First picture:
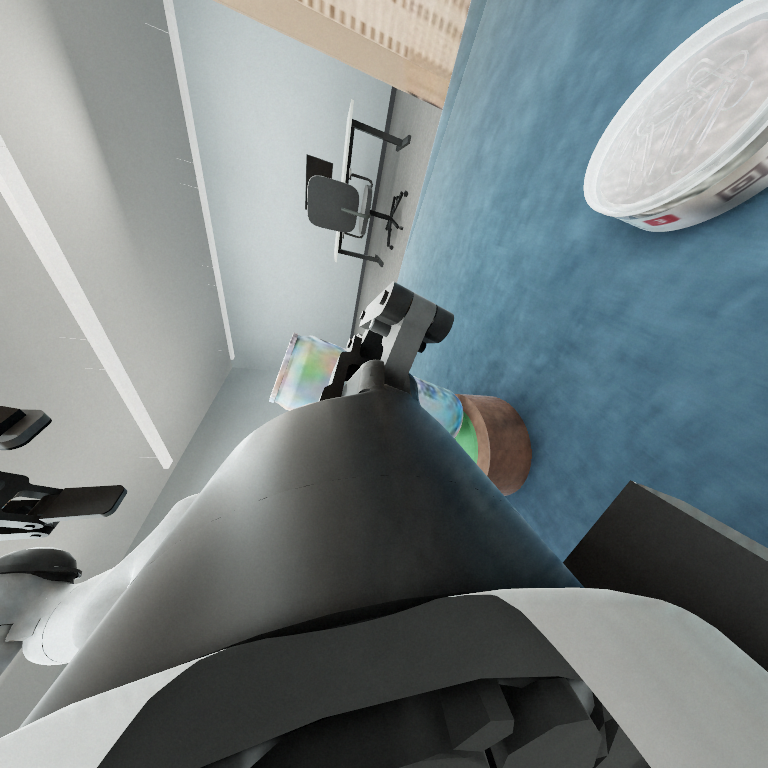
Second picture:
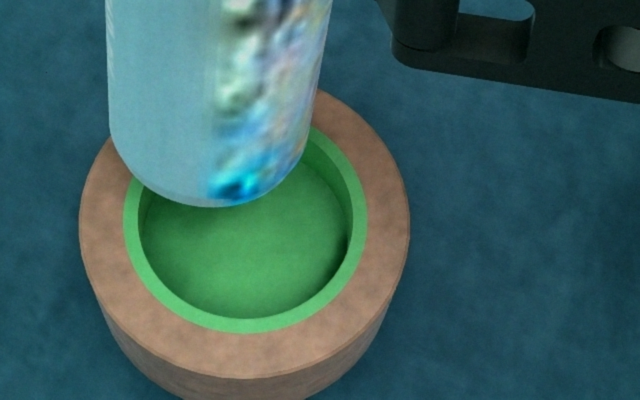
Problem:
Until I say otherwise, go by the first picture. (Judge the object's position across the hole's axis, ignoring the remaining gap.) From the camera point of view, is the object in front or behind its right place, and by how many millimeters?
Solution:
Behind, 1.4 mm
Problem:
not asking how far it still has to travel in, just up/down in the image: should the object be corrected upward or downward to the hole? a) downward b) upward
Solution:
a
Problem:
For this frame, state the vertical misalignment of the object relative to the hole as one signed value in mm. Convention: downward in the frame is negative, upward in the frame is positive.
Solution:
+22.8 mm
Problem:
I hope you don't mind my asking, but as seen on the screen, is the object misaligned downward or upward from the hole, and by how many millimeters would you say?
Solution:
Upward, 22.8 mm
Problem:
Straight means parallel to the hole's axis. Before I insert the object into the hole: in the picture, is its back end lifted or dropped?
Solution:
Lifted
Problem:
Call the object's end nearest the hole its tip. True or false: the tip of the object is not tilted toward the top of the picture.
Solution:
True
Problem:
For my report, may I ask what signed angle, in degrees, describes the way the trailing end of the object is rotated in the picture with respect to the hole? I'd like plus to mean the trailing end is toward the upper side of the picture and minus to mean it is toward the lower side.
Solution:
+12.1°
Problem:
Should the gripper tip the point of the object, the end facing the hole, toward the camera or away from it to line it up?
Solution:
Toward the camera
